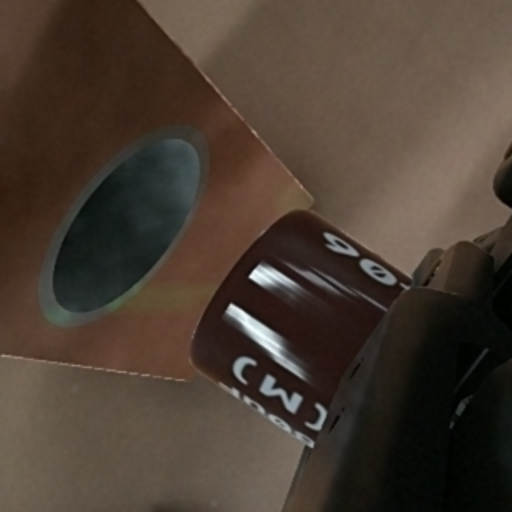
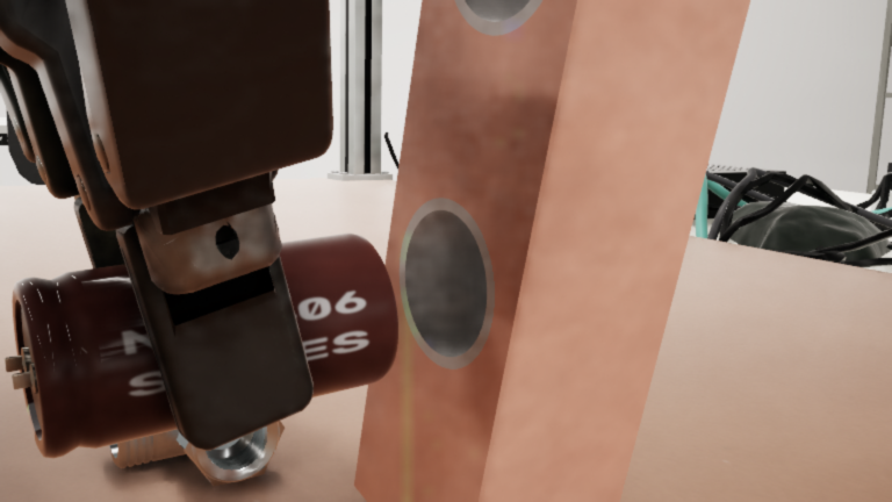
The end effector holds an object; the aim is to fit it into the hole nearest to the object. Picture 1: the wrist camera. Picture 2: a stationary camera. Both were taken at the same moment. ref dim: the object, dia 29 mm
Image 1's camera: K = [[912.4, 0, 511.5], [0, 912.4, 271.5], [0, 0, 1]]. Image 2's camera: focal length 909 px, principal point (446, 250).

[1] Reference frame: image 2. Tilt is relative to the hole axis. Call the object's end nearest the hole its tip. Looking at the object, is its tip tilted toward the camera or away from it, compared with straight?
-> toward
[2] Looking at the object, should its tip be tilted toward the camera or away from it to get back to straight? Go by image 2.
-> away
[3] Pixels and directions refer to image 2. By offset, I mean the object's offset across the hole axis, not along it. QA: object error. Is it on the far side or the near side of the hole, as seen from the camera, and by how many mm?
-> Near side, 1 mm
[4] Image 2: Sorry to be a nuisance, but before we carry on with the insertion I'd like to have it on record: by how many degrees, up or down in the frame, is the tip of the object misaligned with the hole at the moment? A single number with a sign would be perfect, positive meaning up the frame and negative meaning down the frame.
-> +4°
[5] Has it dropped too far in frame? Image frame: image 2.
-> Yes
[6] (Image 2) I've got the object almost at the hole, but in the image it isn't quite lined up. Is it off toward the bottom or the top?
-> bottom
